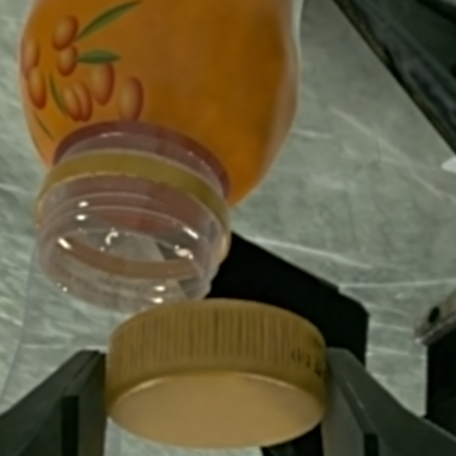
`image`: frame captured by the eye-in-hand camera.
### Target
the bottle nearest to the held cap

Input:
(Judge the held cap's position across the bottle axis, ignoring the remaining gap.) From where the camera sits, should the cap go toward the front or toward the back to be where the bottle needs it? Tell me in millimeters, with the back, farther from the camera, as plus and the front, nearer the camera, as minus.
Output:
+6 mm

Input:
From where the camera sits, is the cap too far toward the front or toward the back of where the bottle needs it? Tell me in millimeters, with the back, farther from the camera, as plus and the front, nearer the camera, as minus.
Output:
-6 mm

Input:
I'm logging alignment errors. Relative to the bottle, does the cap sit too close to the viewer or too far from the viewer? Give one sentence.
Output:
It sits too close to the viewer.

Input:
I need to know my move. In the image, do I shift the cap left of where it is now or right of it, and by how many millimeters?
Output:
Left of it, 20 mm

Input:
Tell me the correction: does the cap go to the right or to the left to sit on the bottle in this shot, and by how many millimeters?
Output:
To the left, 20 millimeters

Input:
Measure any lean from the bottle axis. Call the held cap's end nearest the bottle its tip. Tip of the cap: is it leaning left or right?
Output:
Left.

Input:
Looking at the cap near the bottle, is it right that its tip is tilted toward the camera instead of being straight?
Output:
No

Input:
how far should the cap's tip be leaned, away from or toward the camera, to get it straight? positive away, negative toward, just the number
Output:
-2°
